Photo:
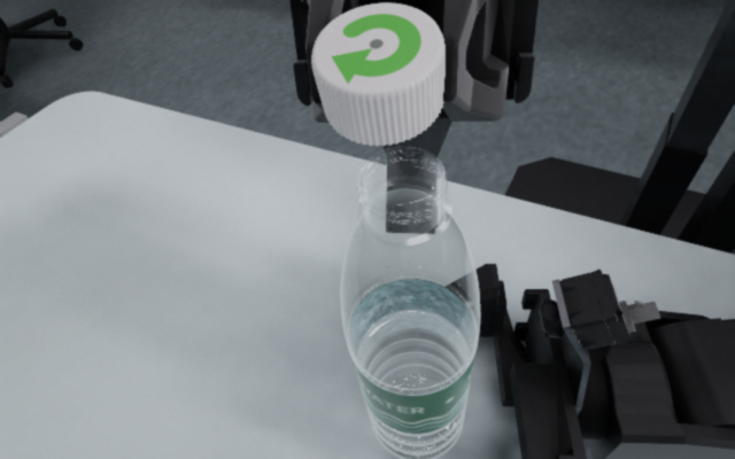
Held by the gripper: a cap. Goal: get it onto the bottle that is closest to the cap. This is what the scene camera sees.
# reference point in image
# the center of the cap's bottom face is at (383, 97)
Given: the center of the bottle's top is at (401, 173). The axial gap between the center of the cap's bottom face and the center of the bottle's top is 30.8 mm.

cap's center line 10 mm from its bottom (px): (379, 67)
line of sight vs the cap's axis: 44°
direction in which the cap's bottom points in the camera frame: [0.13, 0.46, 0.88]
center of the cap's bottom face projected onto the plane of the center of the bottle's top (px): (391, 183)
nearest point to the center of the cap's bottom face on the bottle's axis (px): (395, 88)
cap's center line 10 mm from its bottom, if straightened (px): (380, 62)

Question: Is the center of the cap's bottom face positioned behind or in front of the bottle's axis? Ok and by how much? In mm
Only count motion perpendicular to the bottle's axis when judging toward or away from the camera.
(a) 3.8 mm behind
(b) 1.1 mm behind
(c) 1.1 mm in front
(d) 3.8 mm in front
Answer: d

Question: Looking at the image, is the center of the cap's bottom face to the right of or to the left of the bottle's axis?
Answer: left

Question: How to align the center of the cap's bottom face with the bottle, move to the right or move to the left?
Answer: right

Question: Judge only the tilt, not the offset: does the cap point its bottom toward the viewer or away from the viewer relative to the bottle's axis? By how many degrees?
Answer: away, 12°

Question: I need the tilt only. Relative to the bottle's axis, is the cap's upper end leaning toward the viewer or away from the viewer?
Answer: toward
